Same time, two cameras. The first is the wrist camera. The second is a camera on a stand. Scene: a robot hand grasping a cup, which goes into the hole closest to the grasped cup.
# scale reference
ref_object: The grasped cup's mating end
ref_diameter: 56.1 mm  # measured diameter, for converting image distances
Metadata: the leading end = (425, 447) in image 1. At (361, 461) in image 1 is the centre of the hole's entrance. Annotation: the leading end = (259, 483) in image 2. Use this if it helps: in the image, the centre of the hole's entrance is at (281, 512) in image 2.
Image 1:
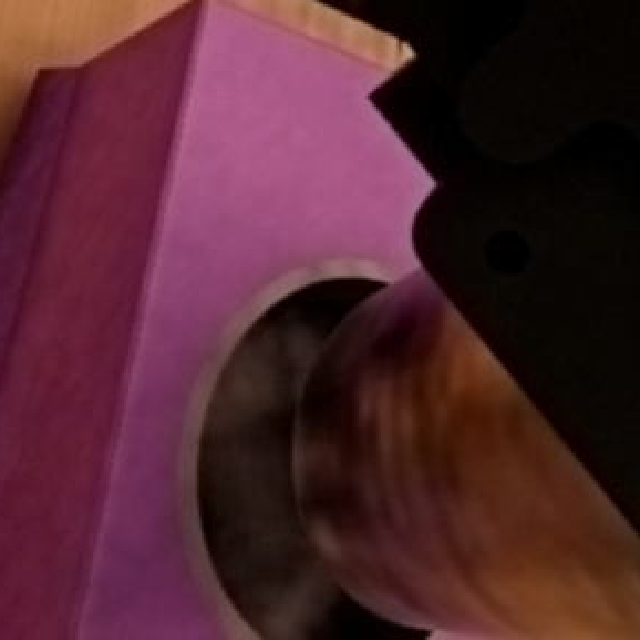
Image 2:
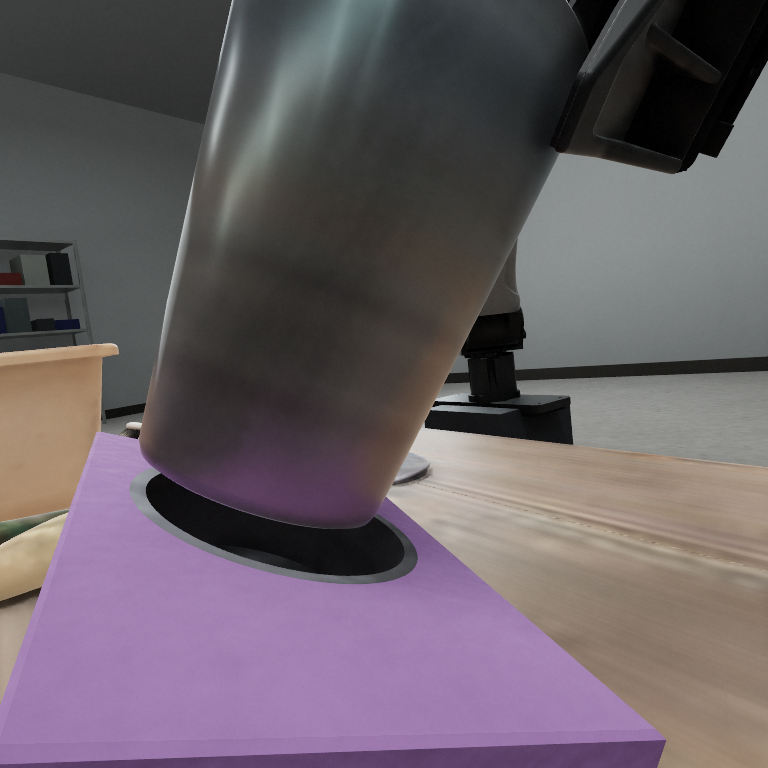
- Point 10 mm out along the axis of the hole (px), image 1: (402, 452)
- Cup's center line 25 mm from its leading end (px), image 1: (527, 425)
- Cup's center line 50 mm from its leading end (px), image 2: (338, 263)
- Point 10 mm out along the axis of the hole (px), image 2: (294, 470)
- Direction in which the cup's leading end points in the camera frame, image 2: [-0.34, 0.94, -0.01]
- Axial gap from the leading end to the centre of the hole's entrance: 6 mm
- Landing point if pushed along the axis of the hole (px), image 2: (251, 511)
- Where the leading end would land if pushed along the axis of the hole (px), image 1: (400, 452)
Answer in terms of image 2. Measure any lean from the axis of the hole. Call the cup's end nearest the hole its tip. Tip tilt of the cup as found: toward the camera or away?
As found, the tip is tilted 2° toward the camera.
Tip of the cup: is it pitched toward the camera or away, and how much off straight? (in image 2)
Toward, 2°
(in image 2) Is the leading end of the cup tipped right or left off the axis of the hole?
Left
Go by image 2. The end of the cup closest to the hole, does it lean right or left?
It leans left.
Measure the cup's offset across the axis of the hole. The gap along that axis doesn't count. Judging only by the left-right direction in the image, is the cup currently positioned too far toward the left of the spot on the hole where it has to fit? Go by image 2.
Yes
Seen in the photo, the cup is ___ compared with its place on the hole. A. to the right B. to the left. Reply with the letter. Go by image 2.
B
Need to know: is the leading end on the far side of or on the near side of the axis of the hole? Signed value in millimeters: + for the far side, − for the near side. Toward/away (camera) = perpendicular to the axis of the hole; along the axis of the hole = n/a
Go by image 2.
-4
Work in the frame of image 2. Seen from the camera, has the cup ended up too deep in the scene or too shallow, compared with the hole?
Too shallow
